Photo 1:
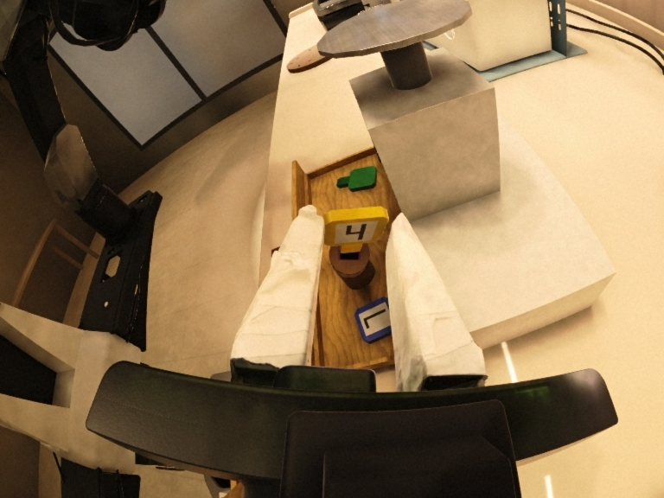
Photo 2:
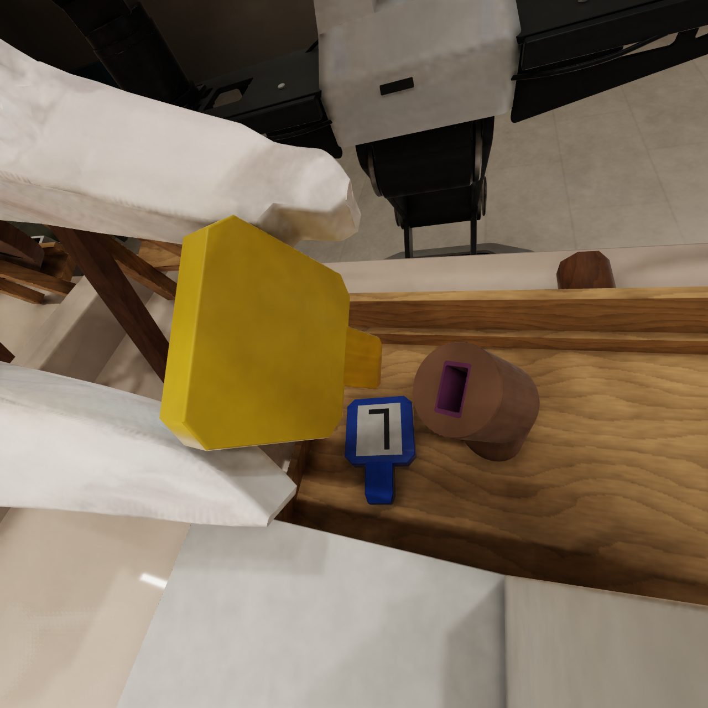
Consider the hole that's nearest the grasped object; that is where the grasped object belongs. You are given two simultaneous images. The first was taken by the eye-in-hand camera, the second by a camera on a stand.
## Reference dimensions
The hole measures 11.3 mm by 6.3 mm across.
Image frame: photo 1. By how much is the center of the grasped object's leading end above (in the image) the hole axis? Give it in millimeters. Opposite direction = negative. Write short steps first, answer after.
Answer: Leading end at [349, 249], hole at [349, 254]
Gap along the axis ≈ 27.0 mm
Pushed straight in, it lands at [348, 257]
Its miss has a component of 3.5 px toward the bottom of the picture
Scale that way ≈ 1.66 px/mm
Offset = 3.5 / 1.66 = 2.1 mm
Final answer: -2.1
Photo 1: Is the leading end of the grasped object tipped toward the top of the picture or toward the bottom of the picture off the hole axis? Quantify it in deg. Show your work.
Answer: Leading end at [349, 249]
30 mm back along its center line: [355, 223]
If it were straight, that would be at [350, 237]
The difference has a component of 14.3 px toward the top of the picture
At about 2.36 px/mm, that's 14.3 / 2.36 = 6.1 mm
Its rear end leans asin(6.1 / 30) = 12° that way, so its leading end points toward the bottom of the picture
Final answer: down, 12°
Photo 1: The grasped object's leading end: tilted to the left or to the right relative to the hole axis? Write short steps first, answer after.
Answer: Leading end at [349, 249]
30 mm back along its center line: [355, 223]
If it were straight, that would be at [350, 237]
The difference has a component of 5.0 px to the right
At about 2.42 px/mm, that's 5.0 / 2.42 = 2.1 mm
Its rear end leans asin(2.1 / 30) = 4° that way, so its leading end points to the left
Final answer: left
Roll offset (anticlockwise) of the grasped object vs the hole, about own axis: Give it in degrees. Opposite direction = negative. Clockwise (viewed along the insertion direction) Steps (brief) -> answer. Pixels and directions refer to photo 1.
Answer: Across its leading end, its midline runs from [340, 250] to [358, 248]
Matched to the hole, that would run from [340, 249] to [358, 250]
So it's rolled about 9° anticlockwise
Final answer: 9
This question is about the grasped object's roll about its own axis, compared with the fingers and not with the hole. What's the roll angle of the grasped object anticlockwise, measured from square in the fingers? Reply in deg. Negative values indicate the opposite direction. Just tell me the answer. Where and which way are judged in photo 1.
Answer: 10
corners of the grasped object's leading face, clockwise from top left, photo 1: [340, 247], [357, 245], [358, 252], [341, 254]
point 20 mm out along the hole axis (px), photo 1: [349, 248]
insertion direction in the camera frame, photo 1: [0.04, 0.17, 0.98]
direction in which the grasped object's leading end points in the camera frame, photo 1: [-0.03, 0.37, 0.93]
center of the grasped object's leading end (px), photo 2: [375, 364]
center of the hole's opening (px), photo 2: [452, 388]
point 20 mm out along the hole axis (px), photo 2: [404, 374]
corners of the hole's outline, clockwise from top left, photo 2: [445, 364], [468, 368], [459, 413], [436, 407]
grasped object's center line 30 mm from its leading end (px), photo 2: [252, 338]
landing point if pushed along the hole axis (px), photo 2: [445, 385]
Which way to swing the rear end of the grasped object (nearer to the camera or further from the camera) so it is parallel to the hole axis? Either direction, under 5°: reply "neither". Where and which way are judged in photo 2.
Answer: further
